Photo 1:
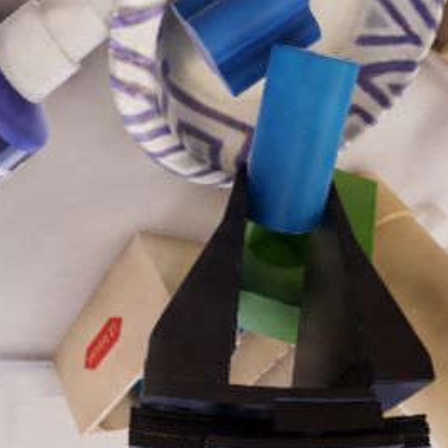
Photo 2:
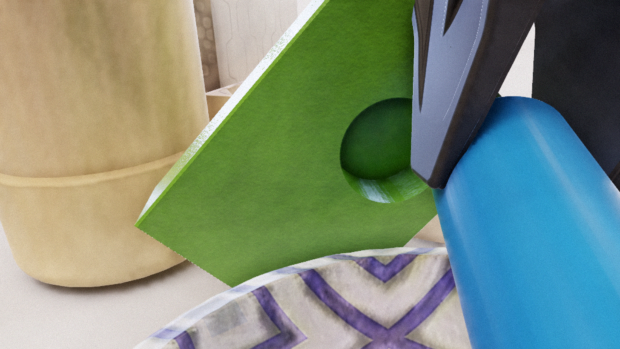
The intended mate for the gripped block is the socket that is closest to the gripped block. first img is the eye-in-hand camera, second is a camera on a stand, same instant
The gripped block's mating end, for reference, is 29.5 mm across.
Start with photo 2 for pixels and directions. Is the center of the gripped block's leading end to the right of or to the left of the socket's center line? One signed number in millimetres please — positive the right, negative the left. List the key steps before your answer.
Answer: Leading end at [494, 154], socket at [394, 152]
Gap along the axis ≈ 28.2 mm
Pushed straight in, it lands at [442, 121]
Its miss has a component of 45.2 px to the right
Scale that way ≈ 3.45 px/mm
Offset = 45.2 / 3.45 = 13.1 mm
Final answer: 13.1
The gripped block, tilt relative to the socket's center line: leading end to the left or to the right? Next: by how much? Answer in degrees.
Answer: Right, 9°
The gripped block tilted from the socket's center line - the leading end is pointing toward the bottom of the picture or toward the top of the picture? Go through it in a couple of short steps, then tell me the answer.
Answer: Leading end at [494, 154]
30 mm back along its center line: [546, 266]
If it were straight, that would be at [596, 218]
The difference has a component of 53.6 px toward the bottom of the picture
At about 5.71 px/mm, that's 53.6 / 5.71 = 9.4 mm
Its back end leans asin(9.4 / 30) = 18° that way, so its leading end points toward the top of the picture
Final answer: Up
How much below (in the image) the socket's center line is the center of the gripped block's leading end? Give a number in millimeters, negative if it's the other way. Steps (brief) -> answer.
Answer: Leading end at [494, 154], socket at [394, 152]
Gap along the axis ≈ 28.2 mm
Pushed straight in, it lands at [442, 121]
Its miss has a component of 29.7 px toward the top of the picture
Scale that way ≈ 3.45 px/mm
Offset = 29.7 / 3.45 = 8.6 mm
Final answer: -8.6
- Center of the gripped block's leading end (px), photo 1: [279, 214]
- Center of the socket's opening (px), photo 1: [281, 239]
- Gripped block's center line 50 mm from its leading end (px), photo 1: [310, 78]
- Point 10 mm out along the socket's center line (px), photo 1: [286, 224]
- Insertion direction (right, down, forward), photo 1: [-0.27, 0.77, 0.57]
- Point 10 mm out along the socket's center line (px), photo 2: [405, 165]
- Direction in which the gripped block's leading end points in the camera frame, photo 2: [0.05, -0.64, 0.76]
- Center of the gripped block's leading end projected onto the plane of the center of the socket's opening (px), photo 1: [264, 262]
